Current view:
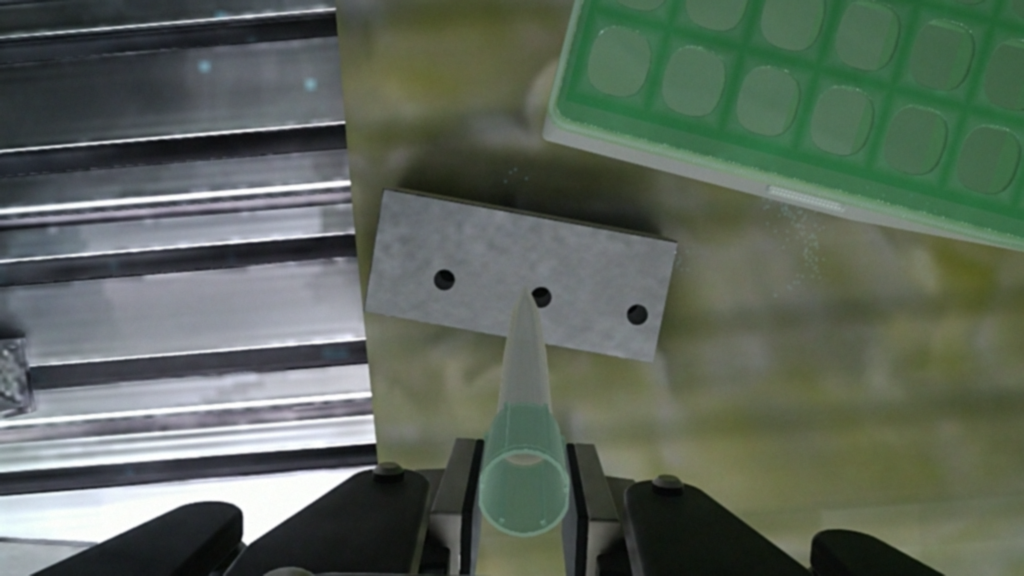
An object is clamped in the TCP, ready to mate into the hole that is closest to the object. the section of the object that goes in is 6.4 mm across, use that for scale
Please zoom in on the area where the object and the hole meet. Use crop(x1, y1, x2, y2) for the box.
crop(480, 240, 580, 340)
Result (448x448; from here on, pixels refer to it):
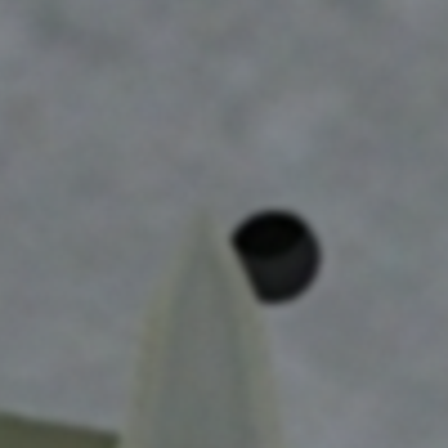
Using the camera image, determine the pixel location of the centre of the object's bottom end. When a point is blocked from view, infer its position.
(204, 218)
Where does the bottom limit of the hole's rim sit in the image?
(273, 304)
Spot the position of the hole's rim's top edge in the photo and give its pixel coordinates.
(273, 210)
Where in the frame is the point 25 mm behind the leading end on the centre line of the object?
(203, 299)
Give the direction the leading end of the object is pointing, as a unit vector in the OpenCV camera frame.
[0.02, -0.21, 0.98]
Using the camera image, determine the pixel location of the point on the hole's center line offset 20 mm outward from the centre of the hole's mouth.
(282, 296)
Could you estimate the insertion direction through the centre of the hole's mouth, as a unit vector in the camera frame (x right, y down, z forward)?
[0.00, -0.13, 0.99]
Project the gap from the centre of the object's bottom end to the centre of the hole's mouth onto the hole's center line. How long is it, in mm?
Unclear from nearly end-on: roughly 0 to 31 mm. A look from the side would settle it.
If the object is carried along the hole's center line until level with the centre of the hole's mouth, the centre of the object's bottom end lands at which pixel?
(203, 205)
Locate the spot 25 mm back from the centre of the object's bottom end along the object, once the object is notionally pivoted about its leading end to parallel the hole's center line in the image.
(209, 266)
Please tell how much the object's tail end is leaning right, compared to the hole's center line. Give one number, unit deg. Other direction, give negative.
-1
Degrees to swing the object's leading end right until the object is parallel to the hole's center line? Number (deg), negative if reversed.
-1
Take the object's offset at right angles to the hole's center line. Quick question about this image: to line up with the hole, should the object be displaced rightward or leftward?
It should be displaced rightward.
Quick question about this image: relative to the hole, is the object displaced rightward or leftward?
It's displaced leftward.
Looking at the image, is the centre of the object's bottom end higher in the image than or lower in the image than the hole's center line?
Higher
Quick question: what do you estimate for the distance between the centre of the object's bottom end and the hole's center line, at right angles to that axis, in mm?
6.6
